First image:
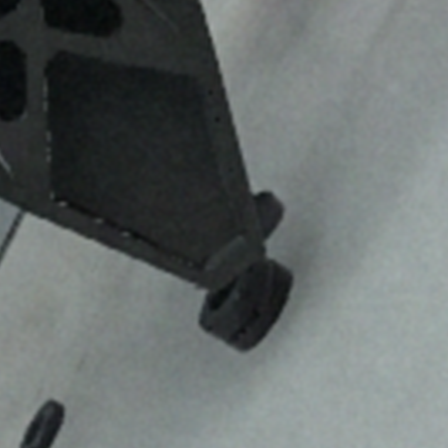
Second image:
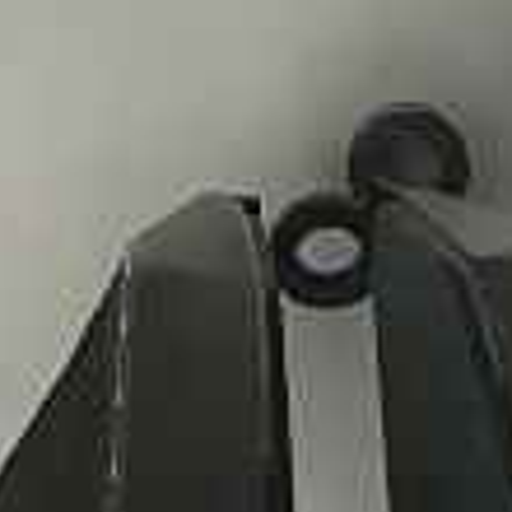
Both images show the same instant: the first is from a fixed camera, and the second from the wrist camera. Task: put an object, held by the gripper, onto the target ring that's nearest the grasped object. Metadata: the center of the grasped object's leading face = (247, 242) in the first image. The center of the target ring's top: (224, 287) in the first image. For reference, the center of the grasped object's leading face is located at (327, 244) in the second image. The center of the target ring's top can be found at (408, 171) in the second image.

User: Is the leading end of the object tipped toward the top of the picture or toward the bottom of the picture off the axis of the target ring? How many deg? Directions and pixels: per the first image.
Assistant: down, 14.9 degrees
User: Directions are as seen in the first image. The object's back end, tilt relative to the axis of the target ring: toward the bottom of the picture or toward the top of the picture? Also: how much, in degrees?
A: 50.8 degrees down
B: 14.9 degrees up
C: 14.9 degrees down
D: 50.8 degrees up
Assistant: B
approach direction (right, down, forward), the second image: [0.06, -0.21, 0.98]
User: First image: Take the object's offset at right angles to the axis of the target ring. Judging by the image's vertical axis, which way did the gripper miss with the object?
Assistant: Up
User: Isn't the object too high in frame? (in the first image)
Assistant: Yes
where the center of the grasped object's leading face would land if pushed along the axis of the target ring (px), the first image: (269, 254)
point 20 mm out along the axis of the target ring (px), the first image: (46, 189)
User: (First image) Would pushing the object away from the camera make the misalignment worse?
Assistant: No
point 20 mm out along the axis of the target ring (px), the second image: (432, 234)
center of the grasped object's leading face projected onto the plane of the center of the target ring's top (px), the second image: (326, 237)
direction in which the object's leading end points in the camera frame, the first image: [0.73, 0.68, 0.09]
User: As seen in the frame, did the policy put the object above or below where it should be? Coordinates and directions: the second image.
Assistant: Below
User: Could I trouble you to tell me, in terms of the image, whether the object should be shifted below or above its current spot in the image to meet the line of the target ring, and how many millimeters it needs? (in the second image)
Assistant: Above, 5.3 mm
